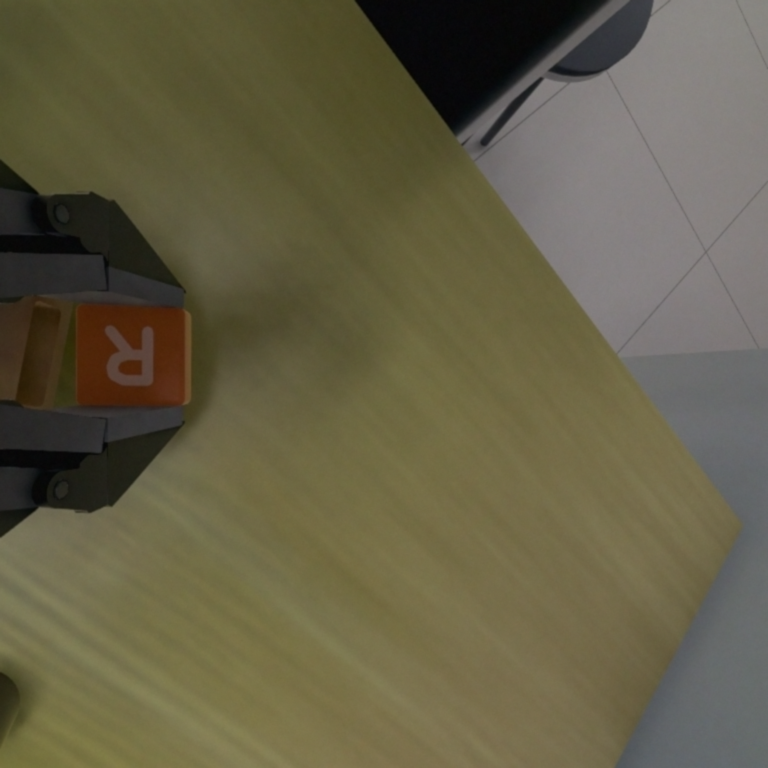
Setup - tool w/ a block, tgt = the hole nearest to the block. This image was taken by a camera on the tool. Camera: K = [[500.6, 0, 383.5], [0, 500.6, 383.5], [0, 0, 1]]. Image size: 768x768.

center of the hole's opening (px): (39, 355)
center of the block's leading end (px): (82, 355)
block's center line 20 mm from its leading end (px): (151, 356)
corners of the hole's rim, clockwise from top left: (35, 299), (62, 309), (42, 407), (13, 407)
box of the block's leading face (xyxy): [73, 303, 91, 406]
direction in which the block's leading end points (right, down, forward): [-0.98, -0.01, -0.21]
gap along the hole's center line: 13 mm
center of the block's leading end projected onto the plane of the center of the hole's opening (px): (39, 349)
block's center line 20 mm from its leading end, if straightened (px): (149, 365)
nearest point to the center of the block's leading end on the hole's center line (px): (82, 362)

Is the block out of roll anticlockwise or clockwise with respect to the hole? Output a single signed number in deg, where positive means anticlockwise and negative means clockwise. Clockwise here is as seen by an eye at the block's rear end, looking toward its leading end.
4

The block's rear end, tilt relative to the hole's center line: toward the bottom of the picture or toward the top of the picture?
up

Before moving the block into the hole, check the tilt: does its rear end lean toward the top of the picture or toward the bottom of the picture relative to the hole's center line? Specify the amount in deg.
8 degrees up

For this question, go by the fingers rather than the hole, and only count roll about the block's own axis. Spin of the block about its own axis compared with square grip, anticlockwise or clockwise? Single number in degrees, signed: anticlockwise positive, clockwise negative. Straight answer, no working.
-1

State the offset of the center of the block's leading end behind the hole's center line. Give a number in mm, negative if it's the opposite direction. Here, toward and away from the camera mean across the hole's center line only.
0

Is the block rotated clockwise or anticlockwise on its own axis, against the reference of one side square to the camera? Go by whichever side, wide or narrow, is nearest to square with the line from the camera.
clockwise
